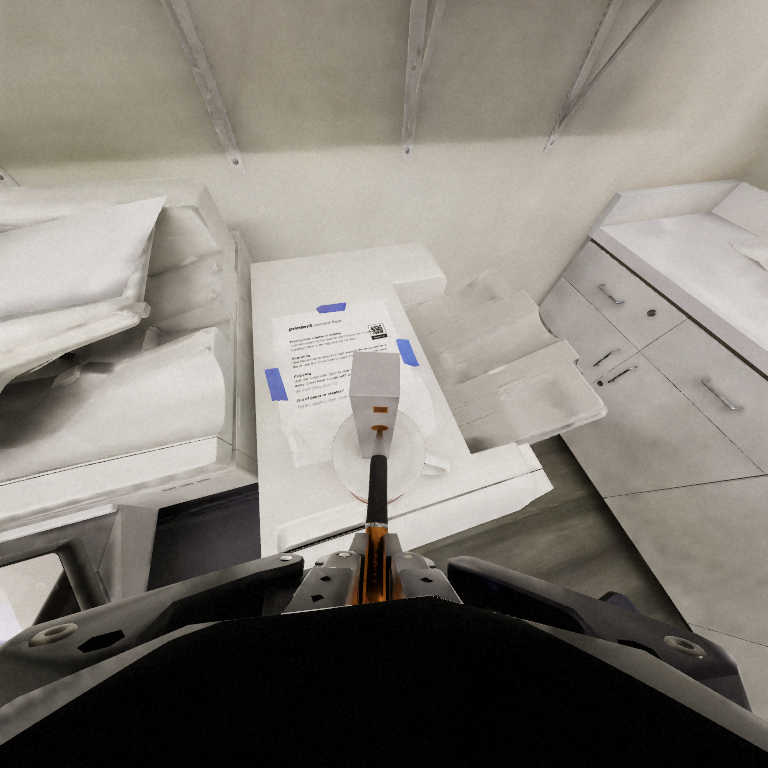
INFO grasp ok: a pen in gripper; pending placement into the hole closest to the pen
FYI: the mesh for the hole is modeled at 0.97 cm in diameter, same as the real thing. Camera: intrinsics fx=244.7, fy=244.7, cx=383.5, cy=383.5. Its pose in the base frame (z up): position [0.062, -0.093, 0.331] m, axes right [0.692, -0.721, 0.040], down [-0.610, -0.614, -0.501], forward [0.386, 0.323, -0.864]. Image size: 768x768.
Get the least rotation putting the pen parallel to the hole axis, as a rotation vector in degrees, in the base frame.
[5, -5, 0]
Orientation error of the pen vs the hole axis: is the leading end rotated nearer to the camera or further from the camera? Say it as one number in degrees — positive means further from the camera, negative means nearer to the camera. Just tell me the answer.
+6.7
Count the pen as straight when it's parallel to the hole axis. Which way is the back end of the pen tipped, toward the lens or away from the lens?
Toward the lens
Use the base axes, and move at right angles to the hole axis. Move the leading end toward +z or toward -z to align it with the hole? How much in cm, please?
+z, 0.43 cm
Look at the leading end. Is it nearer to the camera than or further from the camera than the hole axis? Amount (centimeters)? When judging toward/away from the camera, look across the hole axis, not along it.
further, 0.43 cm
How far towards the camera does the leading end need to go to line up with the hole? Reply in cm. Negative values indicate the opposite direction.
+0.43
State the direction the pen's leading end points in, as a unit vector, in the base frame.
[0.73, 0.67, -0.12]
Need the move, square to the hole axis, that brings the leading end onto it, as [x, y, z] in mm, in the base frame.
[-0.1, 0.1, 4.3]
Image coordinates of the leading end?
(379, 430)
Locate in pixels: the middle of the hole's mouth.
(379, 428)
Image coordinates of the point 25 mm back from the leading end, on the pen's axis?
(378, 468)
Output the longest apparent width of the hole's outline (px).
15 px
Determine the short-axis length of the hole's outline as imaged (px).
5 px
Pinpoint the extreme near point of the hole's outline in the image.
(379, 425)
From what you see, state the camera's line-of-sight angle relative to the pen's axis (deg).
63.9 degrees
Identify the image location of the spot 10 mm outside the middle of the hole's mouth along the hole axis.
(379, 443)
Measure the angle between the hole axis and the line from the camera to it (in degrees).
70.1 degrees
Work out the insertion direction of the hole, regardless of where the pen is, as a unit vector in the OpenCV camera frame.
[0.03, -0.86, 0.50]
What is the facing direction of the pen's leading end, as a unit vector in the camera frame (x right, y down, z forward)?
[0.02, -0.80, 0.60]
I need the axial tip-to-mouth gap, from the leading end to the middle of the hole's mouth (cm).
0.03 cm
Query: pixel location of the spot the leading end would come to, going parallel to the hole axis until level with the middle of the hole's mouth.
(379, 430)
